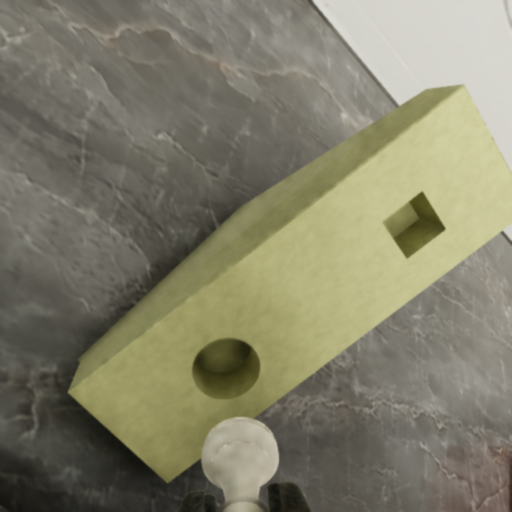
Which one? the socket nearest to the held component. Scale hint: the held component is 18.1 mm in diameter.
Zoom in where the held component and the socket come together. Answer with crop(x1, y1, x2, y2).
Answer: crop(80, 202, 390, 512)
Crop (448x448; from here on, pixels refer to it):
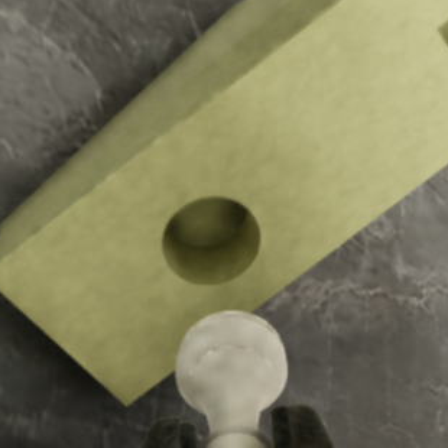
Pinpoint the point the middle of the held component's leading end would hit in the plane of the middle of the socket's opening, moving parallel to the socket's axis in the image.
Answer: x=212, y=250
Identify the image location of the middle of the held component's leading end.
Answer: x=231, y=354
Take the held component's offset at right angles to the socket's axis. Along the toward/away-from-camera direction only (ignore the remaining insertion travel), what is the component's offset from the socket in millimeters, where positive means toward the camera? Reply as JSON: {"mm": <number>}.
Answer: {"mm": -2.0}
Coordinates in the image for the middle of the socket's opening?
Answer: x=211, y=241
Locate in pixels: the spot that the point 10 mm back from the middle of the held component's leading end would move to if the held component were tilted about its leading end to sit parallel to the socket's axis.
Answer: x=238, y=396
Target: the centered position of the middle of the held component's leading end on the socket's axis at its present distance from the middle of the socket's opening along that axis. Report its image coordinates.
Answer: x=230, y=343
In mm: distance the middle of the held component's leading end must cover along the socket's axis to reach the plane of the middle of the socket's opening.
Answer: 34.0 mm
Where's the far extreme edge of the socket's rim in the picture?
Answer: x=219, y=284
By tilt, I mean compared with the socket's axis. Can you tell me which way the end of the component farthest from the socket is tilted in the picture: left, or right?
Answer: Left
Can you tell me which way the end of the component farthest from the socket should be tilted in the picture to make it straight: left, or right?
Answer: Right
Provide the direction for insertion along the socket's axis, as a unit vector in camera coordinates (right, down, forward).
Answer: [-0.15, -0.27, 0.95]
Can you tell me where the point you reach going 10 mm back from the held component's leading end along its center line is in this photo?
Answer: x=232, y=397
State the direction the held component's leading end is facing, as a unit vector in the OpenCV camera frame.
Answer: [-0.06, -0.28, 0.96]
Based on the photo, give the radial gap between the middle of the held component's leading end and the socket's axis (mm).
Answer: 2.0 mm
